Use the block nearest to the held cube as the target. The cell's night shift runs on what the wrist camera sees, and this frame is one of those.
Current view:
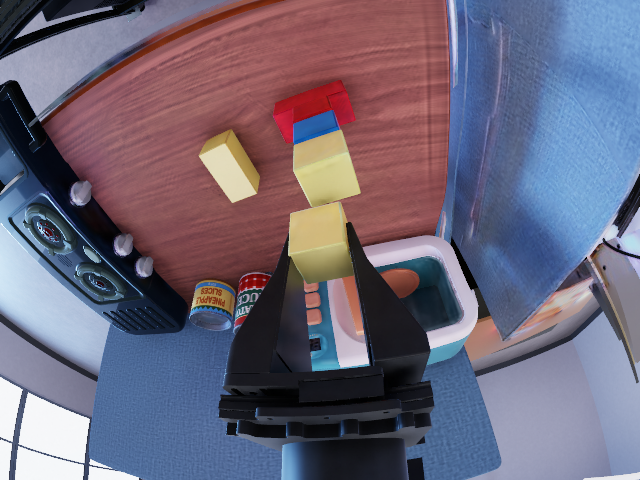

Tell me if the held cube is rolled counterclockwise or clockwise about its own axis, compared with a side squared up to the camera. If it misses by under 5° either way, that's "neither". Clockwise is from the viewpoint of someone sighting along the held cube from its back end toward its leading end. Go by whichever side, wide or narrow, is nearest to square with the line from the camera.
counterclockwise
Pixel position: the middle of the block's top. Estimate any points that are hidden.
(328,182)
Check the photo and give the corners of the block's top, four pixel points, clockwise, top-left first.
(292,170), (348,151), (362,193), (311,209)
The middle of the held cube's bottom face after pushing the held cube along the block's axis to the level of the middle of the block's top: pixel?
(321,214)
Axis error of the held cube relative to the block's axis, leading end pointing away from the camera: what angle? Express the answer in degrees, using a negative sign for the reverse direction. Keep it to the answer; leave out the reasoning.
-2
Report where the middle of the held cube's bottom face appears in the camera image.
(322,224)
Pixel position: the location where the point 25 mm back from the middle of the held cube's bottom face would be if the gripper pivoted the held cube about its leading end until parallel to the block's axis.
(325,257)
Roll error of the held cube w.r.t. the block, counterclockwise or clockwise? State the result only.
clockwise
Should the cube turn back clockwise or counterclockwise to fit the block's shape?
counterclockwise
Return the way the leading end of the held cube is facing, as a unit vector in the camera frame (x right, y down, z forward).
[-0.03, -0.76, 0.65]
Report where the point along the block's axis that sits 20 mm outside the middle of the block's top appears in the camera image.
(332,205)
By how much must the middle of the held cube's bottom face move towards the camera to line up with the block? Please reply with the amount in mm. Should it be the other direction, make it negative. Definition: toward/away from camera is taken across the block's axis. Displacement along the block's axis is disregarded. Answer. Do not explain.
23
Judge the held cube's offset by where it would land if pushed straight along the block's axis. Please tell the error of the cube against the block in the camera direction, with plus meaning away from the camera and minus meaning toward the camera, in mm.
+23 mm
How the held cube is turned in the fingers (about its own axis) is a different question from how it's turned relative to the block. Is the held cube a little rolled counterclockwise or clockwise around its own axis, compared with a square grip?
counterclockwise
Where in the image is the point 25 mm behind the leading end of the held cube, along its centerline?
(324,259)
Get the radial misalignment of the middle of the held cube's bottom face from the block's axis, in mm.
24 mm
